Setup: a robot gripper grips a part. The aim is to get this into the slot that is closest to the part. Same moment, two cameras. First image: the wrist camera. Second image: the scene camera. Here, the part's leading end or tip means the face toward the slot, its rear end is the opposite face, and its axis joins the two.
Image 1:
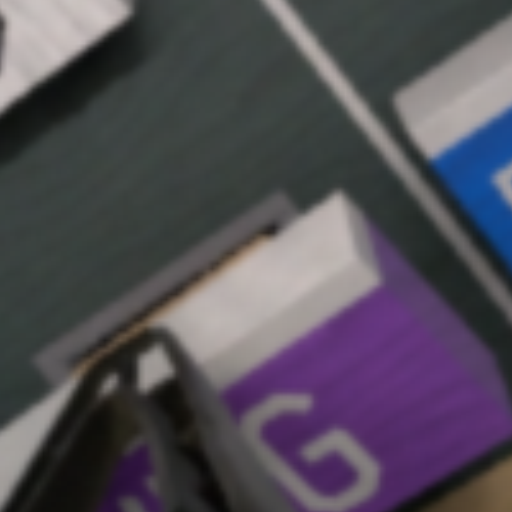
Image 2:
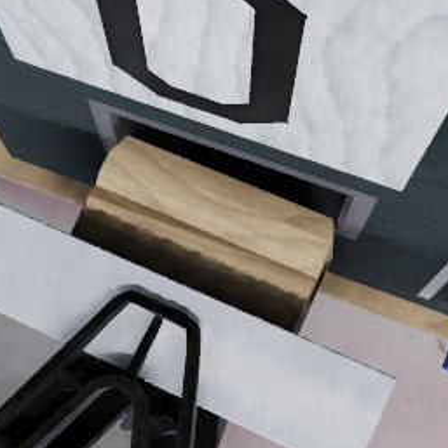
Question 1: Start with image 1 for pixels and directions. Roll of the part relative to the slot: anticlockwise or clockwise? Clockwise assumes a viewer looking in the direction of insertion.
anticlockwise

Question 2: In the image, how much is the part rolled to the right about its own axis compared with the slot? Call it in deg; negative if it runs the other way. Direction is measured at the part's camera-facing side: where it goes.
-3

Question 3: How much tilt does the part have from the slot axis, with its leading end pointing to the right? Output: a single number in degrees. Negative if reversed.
-1

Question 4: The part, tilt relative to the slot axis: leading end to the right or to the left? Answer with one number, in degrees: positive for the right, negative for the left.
-1

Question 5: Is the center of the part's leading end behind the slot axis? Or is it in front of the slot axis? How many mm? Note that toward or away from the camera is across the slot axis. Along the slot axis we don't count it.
in front, 3 mm

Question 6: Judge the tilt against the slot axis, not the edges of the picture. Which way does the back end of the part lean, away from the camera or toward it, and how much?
Away from the camera, 7 degrees.

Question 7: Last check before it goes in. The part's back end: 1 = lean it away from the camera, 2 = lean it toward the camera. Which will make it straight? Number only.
2
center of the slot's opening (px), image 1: (205, 340)
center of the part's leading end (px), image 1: (203, 330)
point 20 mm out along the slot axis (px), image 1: (206, 409)
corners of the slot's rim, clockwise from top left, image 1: (64, 363), (274, 222), (350, 317), (140, 452)
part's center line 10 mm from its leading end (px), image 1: (205, 370)
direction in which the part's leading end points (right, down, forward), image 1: [0.06, -0.38, 0.92]
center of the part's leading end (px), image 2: (232, 184)
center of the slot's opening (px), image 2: (228, 172)
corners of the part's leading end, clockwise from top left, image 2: (123, 132), (337, 218), (336, 235), (140, 154)
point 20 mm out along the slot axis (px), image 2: (186, 276)
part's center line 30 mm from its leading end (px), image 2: (159, 343)
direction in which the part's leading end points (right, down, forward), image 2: [0.42, -0.91, 0.05]
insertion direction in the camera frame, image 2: [0.38, -0.91, 0.17]
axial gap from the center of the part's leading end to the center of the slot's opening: 3 mm
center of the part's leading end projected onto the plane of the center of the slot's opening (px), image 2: (237, 170)
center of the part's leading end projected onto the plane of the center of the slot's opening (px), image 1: (203, 322)

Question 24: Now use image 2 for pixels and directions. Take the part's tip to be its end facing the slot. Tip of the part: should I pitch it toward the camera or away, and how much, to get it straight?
Away, 7°
